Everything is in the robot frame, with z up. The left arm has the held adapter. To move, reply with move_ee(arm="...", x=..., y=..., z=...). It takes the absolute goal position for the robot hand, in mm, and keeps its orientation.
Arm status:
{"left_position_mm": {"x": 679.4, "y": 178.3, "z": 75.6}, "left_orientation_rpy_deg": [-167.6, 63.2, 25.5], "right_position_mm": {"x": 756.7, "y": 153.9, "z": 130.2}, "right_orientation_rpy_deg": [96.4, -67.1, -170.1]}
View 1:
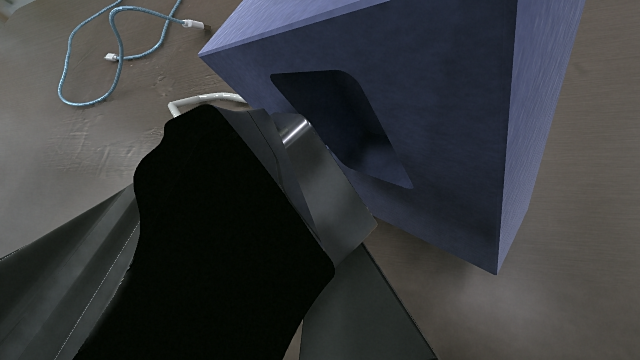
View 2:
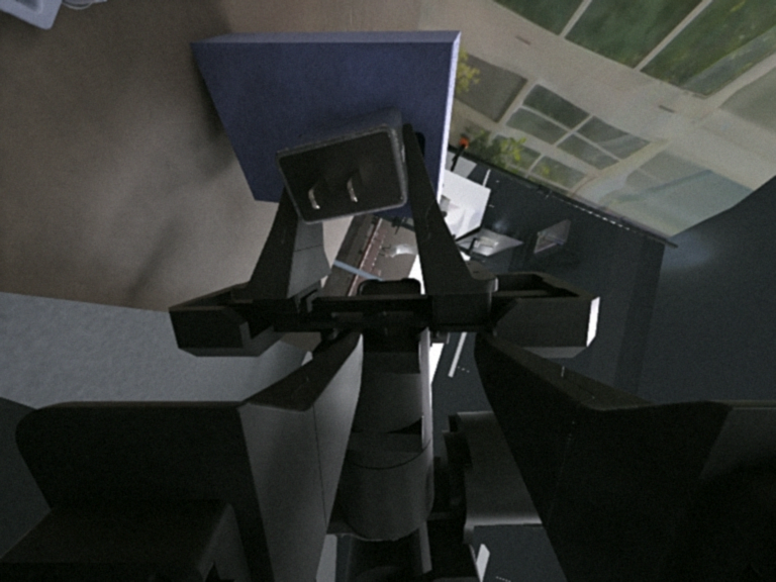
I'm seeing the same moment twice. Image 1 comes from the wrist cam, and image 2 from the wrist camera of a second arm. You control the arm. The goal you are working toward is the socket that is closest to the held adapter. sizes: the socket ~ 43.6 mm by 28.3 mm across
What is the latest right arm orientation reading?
[96.4, -67.1, -170.1]
